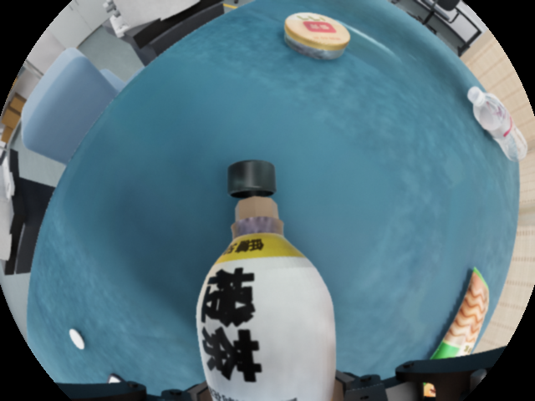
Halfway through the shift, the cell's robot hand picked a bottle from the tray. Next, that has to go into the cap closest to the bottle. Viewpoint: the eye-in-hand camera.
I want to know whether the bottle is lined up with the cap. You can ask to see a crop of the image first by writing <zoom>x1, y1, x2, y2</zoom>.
<zoom>190, 150, 390, 350</zoom>
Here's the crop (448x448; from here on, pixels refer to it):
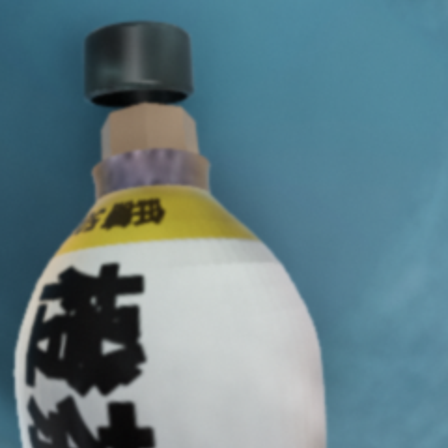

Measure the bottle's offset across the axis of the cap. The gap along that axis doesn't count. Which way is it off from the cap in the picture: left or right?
Right

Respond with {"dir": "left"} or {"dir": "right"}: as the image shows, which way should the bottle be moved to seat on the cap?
{"dir": "left"}

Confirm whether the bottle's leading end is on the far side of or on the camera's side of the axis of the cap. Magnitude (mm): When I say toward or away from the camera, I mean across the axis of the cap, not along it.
Unclear from this view: probably between 4.0 mm to the camera's side and 8.0 mm to the far side. I'd look again from closer, or from another side.

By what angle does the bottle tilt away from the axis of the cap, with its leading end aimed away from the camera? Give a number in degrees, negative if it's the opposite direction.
19.5

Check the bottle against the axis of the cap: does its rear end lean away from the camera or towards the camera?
Towards

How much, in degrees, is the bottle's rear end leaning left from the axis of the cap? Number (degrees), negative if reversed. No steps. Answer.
-0.8

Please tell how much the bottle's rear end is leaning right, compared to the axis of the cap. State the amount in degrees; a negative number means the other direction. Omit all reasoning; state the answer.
0.8
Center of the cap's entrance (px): [139, 99]
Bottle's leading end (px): [148, 125]
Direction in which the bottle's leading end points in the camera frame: [-0.09, -0.88, 0.46]
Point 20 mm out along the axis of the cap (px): [143, 174]
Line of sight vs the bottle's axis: 63.8°
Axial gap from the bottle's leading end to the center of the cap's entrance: 7.3 mm
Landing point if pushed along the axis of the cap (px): [146, 97]
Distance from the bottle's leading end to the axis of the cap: 2.6 mm
